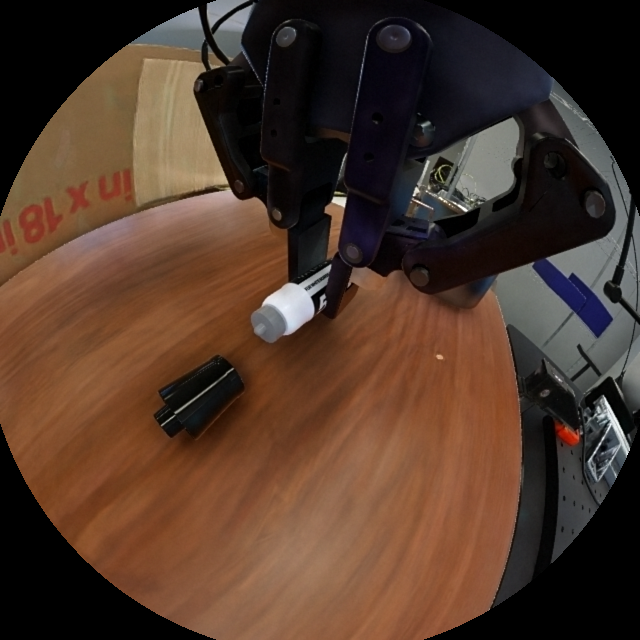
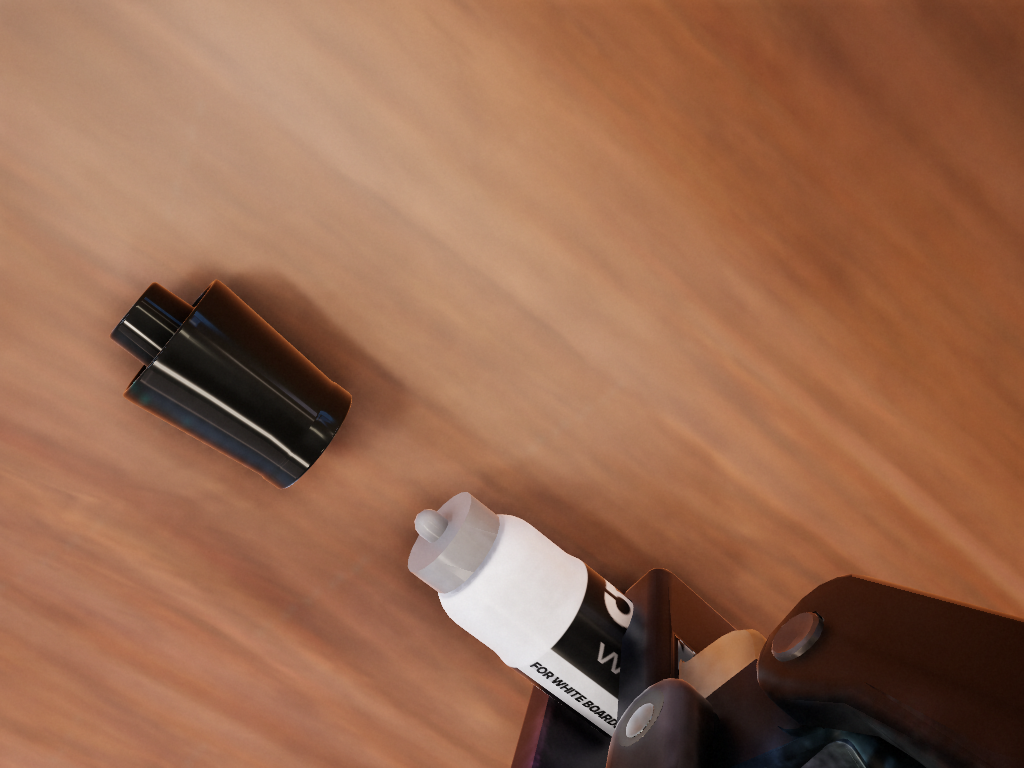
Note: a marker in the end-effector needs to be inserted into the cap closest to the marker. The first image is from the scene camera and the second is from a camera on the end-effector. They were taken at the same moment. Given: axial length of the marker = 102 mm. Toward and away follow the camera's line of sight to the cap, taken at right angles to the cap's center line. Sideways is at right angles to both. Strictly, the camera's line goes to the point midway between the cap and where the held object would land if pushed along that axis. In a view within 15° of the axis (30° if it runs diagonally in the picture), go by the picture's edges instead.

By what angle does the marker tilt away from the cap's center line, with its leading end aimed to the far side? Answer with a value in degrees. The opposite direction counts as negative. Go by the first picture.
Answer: 3
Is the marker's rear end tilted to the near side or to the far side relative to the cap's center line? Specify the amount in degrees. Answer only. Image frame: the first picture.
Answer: 3 degrees to the near side
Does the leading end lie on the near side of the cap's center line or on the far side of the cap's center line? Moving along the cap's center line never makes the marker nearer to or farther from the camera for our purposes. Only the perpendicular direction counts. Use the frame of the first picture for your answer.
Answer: Near side
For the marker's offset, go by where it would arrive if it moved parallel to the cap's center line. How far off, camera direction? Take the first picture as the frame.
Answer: 3.5 mm too close to the camera.
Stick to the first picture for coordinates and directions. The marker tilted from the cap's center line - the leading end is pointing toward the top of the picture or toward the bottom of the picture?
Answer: Down
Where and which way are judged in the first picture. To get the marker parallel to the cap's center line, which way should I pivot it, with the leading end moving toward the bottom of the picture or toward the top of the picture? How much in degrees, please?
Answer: 2 degrees up
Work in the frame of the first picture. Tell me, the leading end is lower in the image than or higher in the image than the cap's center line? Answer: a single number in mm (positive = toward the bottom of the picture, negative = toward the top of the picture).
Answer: -5.6
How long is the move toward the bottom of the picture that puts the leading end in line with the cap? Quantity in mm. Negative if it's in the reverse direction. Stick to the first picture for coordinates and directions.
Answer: 5.6
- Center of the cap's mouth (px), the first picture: (229, 373)
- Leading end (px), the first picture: (255, 333)
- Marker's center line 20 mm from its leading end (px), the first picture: (292, 306)
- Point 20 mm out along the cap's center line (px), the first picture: (269, 342)
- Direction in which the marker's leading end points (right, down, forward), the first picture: [-0.56, 0.50, -0.66]
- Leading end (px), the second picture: (417, 514)
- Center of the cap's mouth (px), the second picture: (315, 441)
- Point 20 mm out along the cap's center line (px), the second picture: (429, 523)
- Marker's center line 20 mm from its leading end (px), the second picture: (528, 599)
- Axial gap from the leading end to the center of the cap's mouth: 15.4 mm
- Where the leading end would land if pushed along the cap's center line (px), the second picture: (324, 447)
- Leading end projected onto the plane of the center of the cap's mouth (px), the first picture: (221, 357)
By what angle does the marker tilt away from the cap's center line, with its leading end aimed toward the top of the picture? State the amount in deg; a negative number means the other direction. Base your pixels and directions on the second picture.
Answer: 2
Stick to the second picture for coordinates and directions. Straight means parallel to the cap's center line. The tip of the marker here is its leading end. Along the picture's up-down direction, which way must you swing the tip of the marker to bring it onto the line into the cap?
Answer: Downward
